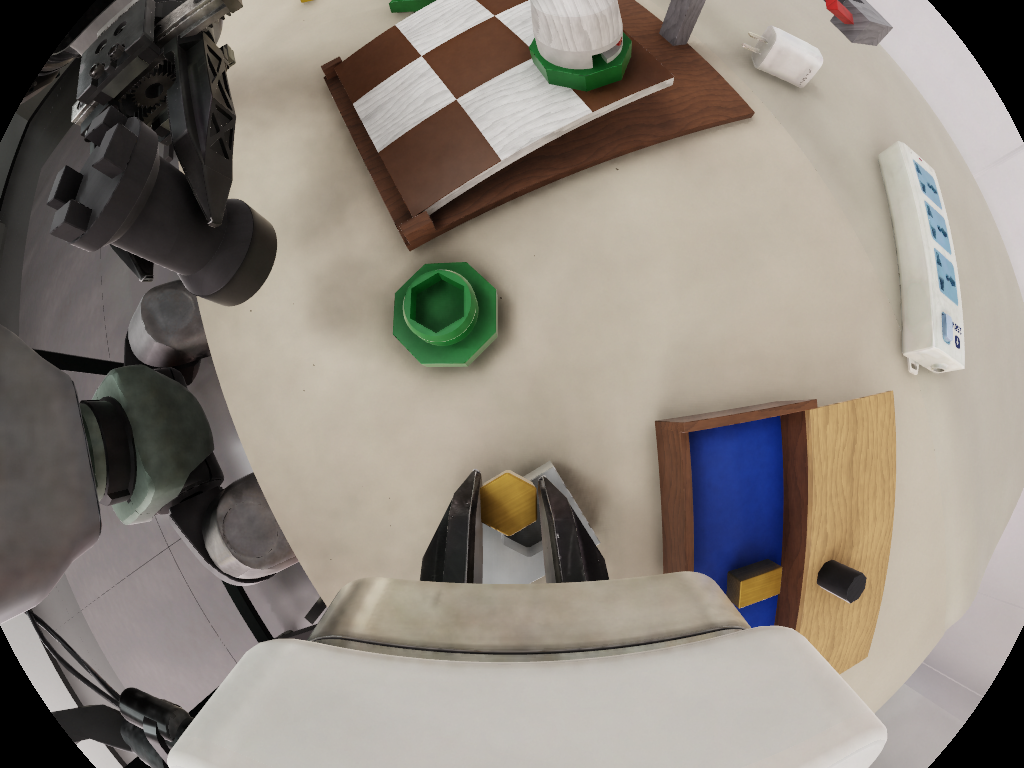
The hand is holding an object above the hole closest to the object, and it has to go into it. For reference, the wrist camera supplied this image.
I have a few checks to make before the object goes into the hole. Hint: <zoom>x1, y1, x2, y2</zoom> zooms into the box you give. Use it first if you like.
<zoom>380, 400, 570, 590</zoom>
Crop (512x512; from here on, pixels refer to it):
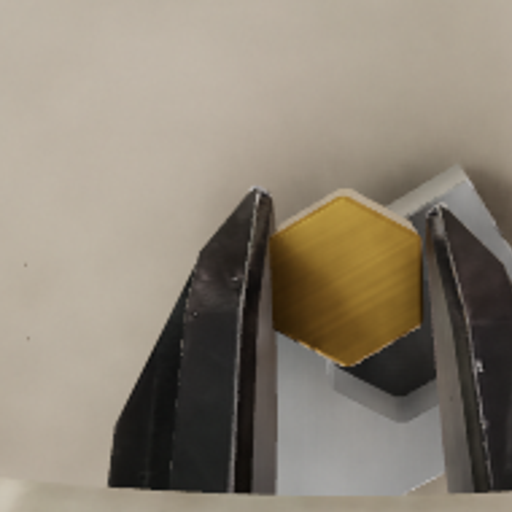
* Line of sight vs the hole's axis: 17.4°

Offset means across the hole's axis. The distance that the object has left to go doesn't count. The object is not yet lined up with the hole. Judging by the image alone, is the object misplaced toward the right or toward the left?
Toward the left
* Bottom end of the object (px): (346, 263)
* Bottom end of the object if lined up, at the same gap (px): (401, 354)
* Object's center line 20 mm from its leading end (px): (345, 282)

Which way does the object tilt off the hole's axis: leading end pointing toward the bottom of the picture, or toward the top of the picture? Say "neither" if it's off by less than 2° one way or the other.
Down
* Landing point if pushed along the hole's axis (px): (346, 258)
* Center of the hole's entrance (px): (400, 347)

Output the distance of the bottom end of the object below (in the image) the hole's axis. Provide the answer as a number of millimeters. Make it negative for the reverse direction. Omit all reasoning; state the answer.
-14

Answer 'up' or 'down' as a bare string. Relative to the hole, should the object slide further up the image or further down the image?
down
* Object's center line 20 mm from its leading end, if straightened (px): (343, 298)
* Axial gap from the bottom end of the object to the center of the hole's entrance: 3 mm
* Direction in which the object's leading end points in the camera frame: [0.00, 0.17, 0.99]
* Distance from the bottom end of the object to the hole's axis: 16 mm
